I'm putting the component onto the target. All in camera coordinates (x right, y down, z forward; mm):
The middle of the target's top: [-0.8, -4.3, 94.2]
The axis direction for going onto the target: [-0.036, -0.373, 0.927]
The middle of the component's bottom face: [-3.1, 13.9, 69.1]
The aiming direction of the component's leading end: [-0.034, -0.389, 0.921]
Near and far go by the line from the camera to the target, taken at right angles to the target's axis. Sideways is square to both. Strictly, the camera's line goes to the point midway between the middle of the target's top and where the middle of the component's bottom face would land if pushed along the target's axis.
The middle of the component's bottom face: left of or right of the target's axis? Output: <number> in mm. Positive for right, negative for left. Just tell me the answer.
-3.5
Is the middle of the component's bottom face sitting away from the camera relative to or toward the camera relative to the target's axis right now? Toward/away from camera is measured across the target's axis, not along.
away
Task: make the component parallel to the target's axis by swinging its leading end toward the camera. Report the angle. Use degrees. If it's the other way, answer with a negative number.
-1
